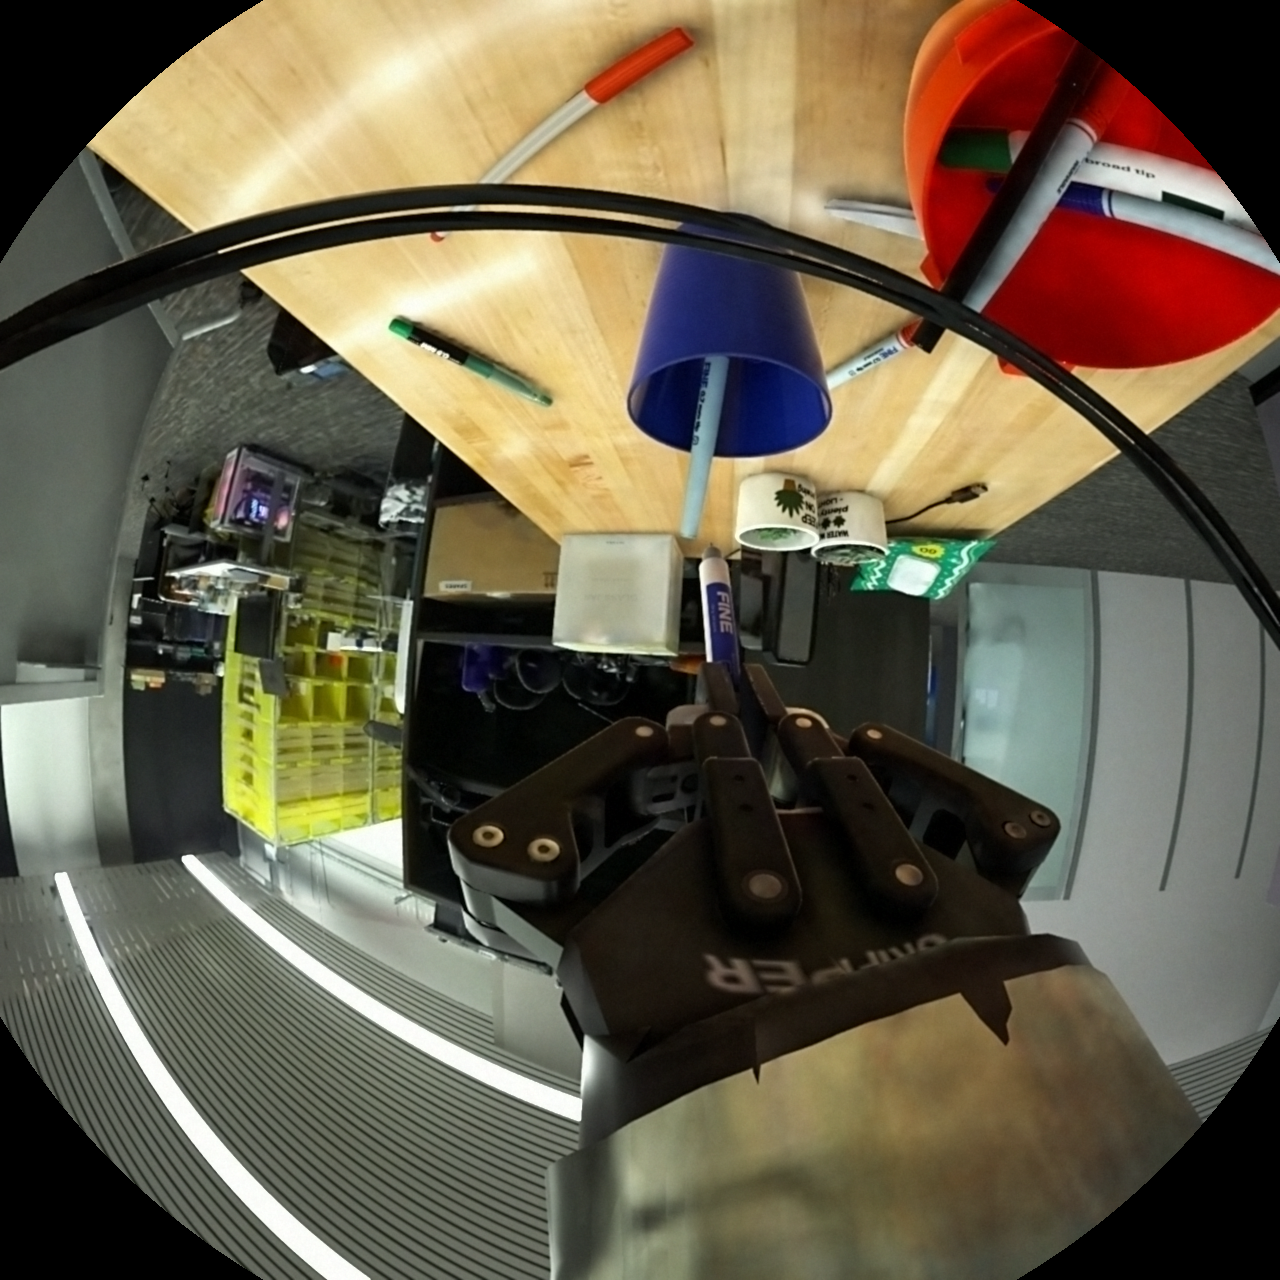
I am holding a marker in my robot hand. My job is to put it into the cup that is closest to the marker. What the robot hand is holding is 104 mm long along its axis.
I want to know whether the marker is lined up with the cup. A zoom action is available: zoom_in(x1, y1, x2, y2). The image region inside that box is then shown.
zoom_in(500, 280, 900, 680)
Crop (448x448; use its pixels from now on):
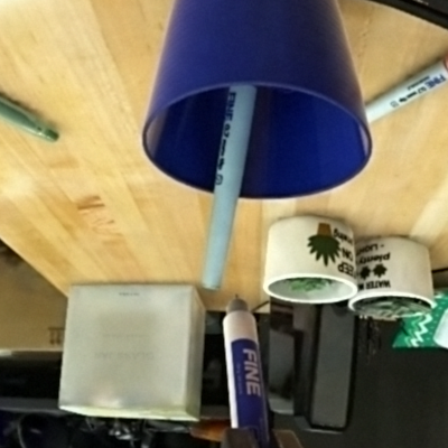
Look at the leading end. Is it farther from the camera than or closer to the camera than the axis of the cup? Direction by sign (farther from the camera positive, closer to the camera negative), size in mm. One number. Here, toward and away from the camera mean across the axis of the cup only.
+32.4
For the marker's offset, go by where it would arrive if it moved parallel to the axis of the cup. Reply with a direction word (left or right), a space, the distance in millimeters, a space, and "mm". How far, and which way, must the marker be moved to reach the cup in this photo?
right 6.2 mm
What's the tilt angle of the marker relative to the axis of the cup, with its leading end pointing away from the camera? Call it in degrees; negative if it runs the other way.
+32
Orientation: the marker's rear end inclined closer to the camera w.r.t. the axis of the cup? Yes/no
Yes
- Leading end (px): (236, 294)
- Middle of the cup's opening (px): (256, 150)
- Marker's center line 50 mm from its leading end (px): (246, 397)
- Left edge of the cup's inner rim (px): (146, 149)
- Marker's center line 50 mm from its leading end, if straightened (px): (229, 424)
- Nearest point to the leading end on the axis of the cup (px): (254, 267)
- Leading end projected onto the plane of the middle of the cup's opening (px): (239, 190)
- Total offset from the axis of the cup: 32.9 mm
